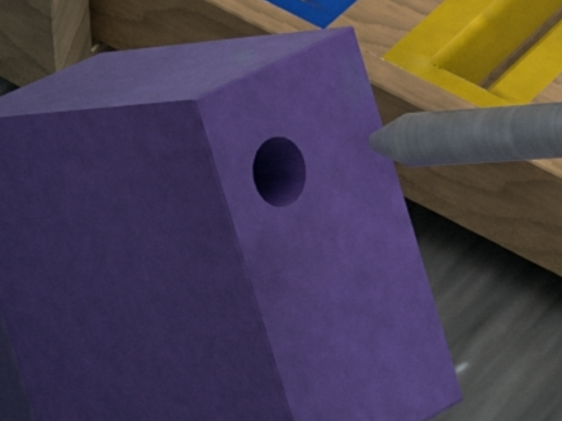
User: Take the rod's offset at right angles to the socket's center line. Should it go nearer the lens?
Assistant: No
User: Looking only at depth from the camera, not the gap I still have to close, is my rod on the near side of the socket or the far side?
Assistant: It's on the near side.
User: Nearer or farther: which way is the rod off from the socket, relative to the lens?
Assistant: Nearer
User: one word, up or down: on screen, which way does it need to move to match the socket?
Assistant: down
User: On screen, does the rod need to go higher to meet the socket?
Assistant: No
